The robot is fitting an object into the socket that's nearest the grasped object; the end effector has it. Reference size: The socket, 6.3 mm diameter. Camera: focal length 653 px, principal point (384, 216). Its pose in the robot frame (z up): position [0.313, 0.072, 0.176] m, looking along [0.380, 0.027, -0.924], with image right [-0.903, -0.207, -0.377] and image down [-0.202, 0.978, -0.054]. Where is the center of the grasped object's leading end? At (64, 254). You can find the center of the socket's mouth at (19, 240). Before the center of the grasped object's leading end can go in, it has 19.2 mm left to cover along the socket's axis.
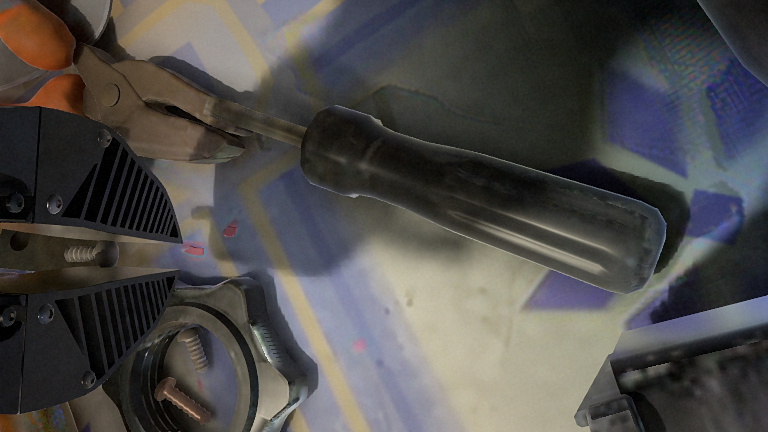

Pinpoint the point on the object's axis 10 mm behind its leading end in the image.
(94, 253)
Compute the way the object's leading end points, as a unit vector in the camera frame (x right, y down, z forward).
[-0.97, 0.03, 0.26]
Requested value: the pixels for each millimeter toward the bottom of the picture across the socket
3.5
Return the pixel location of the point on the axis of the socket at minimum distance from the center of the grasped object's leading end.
(66, 255)
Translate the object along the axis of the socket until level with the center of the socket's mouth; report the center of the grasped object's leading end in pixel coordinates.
(17, 239)
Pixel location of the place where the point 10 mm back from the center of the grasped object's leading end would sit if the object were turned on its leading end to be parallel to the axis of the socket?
(90, 262)
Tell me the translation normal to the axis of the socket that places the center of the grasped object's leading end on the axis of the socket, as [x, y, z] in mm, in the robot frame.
[0.0, 0.3, -0.8]
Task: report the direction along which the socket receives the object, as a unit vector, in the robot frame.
[1.00, 0.00, 0.00]
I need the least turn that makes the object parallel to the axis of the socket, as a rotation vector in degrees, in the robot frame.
[0, 7, -14]
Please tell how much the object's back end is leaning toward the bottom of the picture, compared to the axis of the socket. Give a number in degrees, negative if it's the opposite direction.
-15
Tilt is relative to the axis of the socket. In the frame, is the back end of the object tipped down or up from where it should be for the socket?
up
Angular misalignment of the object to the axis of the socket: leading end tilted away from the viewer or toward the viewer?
toward
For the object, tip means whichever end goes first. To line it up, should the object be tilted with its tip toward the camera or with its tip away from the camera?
Tilt it 4° with its tip away from the camera.
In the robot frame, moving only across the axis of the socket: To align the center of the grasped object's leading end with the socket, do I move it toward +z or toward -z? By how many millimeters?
0.8 mm -z
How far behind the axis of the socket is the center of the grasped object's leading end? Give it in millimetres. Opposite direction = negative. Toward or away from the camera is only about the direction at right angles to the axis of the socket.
-0.9
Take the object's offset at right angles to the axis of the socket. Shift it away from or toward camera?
Away
